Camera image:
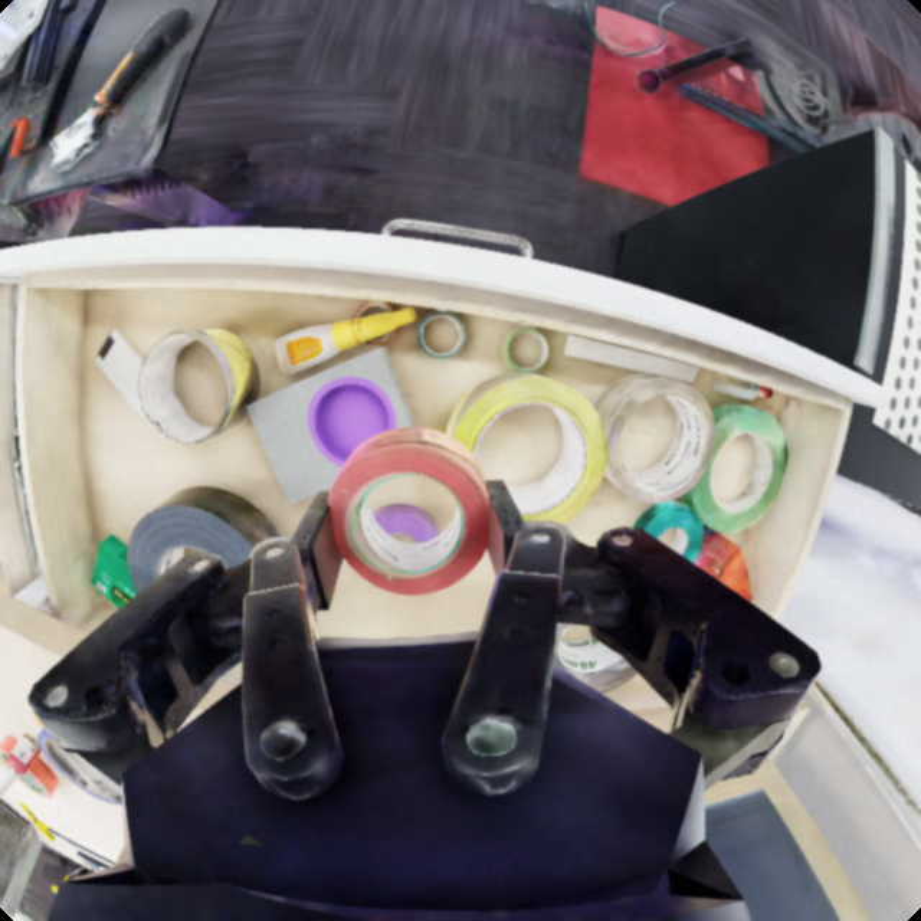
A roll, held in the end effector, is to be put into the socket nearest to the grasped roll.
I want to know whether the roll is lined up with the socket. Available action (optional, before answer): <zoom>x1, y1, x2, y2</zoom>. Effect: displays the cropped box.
<zoom>330, 310, 650, 630</zoom>
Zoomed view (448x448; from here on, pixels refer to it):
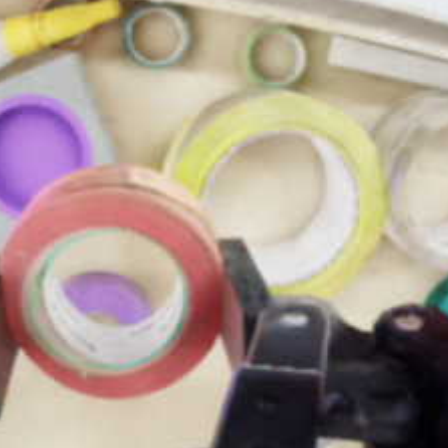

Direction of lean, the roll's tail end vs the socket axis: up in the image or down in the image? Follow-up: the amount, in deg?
Down, 4°

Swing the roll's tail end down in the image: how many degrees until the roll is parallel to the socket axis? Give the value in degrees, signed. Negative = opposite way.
-4

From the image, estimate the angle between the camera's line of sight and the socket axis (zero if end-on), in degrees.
15°

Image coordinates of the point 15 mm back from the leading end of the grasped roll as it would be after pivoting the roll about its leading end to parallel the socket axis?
(113, 294)

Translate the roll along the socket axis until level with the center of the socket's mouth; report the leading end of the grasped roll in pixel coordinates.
(130, 146)

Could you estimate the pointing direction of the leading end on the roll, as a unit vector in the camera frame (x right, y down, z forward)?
[-0.08, -0.34, 0.94]

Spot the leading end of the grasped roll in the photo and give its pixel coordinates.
(116, 268)

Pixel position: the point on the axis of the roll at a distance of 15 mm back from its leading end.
(114, 298)

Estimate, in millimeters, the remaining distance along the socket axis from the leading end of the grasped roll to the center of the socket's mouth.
Unclear at this size: about 161 to 194 mm. A closer look would settle it.

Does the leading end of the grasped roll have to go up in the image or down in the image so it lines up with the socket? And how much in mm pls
Down, 5.7 mm

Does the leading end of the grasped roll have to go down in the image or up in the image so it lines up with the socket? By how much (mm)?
Down, 5.7 mm

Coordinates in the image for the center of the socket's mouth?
(29, 159)
